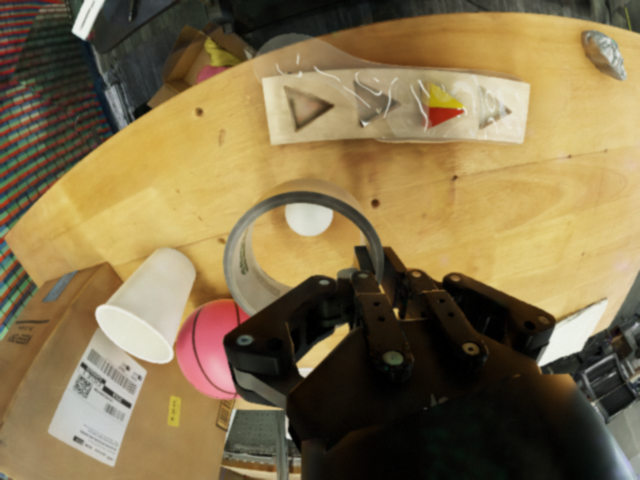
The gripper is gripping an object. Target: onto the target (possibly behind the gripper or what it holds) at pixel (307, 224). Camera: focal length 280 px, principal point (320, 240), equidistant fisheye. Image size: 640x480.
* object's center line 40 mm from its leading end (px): (301, 264)
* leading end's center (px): (304, 240)
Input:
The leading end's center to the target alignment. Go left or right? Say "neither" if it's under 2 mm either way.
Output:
neither
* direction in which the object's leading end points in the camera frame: [0.00, -0.35, 0.94]
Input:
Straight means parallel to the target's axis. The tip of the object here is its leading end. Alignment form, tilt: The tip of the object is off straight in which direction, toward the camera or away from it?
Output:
The tip is off straight by 15° away from the camera.
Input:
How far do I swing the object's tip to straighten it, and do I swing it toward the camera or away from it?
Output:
15°, toward the camera
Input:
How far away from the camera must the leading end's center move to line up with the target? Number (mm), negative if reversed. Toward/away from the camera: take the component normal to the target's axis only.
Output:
-0.3
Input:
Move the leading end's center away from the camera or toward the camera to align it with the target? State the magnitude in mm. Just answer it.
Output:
toward, 0.3 mm
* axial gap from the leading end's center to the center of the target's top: 20.9 mm
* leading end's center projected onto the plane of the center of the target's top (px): (307, 224)
